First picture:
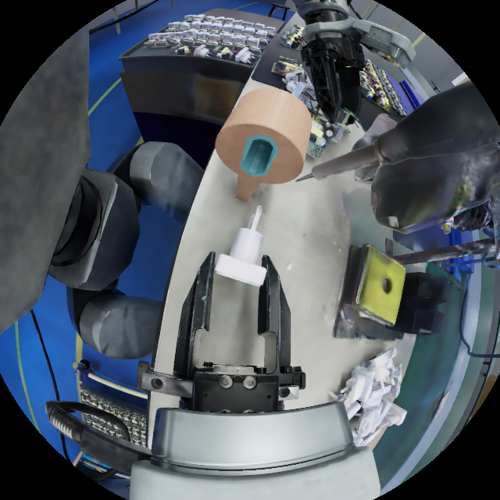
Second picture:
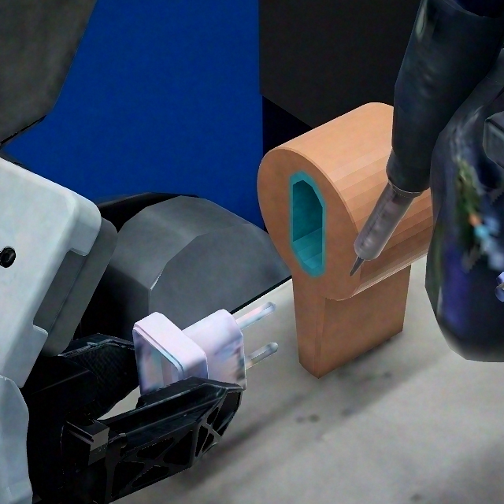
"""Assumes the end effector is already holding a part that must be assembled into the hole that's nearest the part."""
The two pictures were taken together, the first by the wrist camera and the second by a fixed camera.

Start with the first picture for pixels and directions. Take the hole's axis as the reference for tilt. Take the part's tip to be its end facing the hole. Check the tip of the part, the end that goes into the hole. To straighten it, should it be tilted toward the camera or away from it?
Away from it
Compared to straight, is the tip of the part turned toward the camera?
Yes
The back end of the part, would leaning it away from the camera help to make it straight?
No
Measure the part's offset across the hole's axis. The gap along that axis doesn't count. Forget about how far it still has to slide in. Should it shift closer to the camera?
Yes
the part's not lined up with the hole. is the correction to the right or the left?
to the left
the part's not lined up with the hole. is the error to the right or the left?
to the right
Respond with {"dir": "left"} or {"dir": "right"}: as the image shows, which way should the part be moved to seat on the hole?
{"dir": "left"}
